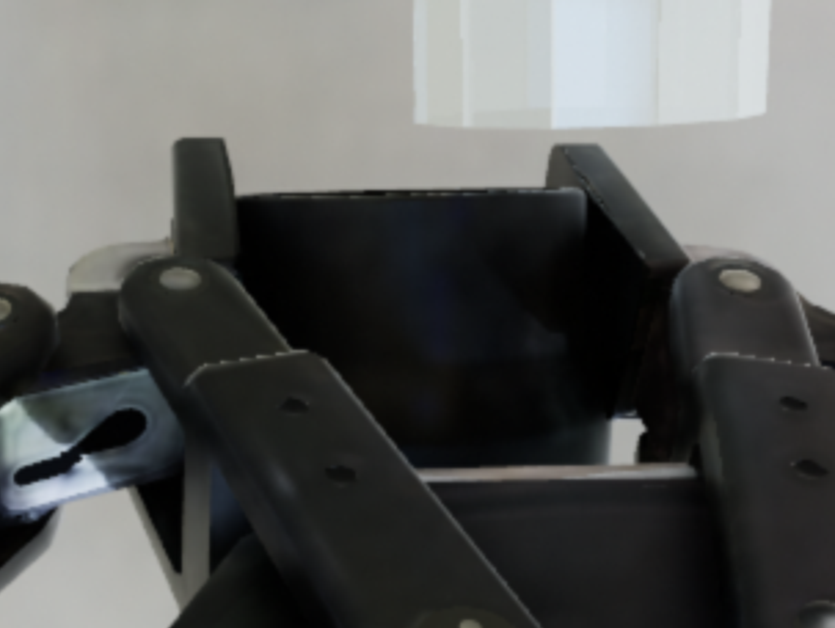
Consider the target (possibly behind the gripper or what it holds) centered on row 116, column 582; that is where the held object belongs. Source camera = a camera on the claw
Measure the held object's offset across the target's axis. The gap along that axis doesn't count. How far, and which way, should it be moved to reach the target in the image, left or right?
22.8 mm right

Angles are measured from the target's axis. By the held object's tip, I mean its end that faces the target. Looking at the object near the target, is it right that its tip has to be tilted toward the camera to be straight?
Yes

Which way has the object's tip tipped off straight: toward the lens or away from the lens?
Away from the lens, by 6°.
